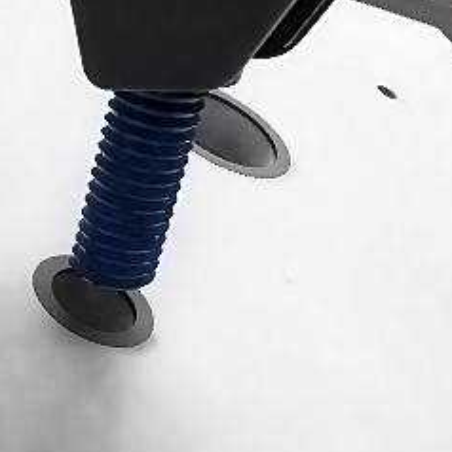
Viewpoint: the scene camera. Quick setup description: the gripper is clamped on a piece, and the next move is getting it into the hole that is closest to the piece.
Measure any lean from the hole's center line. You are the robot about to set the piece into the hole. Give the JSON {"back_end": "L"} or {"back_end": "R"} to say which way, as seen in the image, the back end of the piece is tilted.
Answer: {"back_end": "L"}
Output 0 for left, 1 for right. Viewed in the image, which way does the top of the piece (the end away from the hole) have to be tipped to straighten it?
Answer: 1
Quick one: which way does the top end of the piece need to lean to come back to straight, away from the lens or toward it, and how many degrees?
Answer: Toward the lens, 6.9°
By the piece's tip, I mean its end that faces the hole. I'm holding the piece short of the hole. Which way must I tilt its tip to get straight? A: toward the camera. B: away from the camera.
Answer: B
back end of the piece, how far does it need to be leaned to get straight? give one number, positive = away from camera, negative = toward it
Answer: -6.9°
